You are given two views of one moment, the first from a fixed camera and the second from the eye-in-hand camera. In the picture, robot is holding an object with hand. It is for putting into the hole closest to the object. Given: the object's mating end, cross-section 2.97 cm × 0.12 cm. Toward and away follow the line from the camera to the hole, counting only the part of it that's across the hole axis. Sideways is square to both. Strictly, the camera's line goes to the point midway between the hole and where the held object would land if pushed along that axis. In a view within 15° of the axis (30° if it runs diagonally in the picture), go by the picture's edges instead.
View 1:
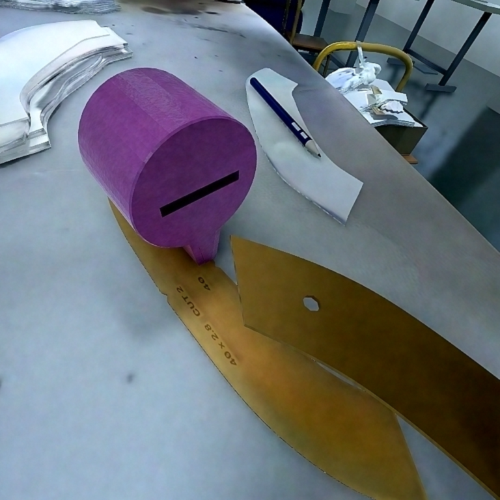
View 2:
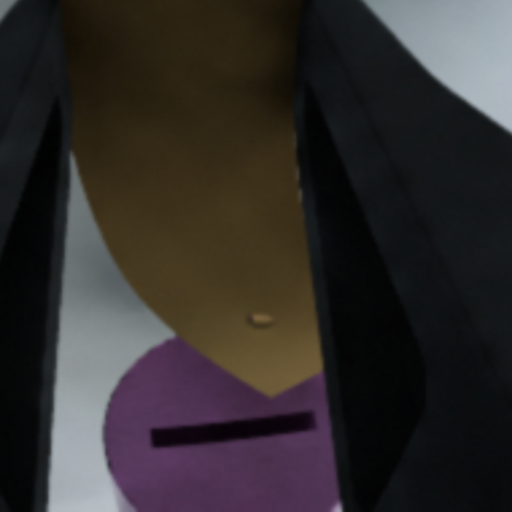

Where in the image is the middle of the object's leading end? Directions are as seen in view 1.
(230, 235)
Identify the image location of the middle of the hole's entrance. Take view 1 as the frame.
(202, 192)
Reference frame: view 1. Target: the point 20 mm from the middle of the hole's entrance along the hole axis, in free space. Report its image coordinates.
(239, 227)
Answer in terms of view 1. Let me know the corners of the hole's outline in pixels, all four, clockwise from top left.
(159, 208), (239, 169), (238, 179), (162, 217)
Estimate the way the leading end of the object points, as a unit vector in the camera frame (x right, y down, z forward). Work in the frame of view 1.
[-0.66, -0.65, 0.37]
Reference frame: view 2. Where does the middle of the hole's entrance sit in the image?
(234, 430)
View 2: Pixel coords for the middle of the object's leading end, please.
(270, 395)
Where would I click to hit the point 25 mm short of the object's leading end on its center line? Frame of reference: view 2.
(277, 334)
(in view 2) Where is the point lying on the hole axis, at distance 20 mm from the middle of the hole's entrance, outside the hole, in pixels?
(237, 393)
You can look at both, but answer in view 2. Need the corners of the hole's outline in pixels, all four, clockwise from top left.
(150, 428), (313, 410), (317, 429), (152, 448)
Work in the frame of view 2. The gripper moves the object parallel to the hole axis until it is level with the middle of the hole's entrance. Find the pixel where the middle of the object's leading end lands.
(263, 436)
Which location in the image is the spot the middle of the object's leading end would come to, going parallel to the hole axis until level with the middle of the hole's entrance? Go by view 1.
(188, 194)
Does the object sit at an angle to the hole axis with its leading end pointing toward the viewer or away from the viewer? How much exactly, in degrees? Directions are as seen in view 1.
1 degree toward
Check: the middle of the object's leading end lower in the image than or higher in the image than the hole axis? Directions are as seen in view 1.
Lower
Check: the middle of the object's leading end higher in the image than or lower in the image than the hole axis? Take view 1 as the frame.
Lower
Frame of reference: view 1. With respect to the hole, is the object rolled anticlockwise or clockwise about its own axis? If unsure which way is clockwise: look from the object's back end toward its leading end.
Clockwise
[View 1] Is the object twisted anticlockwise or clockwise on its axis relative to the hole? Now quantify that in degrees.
12 degrees clockwise
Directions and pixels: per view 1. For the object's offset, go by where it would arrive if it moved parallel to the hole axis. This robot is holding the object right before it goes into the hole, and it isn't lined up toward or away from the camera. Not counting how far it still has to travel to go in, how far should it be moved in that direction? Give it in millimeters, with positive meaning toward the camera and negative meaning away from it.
-4.6 mm
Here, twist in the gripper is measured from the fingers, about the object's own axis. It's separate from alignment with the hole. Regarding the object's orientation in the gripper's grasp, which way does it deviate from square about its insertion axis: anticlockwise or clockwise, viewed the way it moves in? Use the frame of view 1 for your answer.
Clockwise
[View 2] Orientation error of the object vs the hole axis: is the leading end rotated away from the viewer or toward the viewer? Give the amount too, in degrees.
1 degree toward
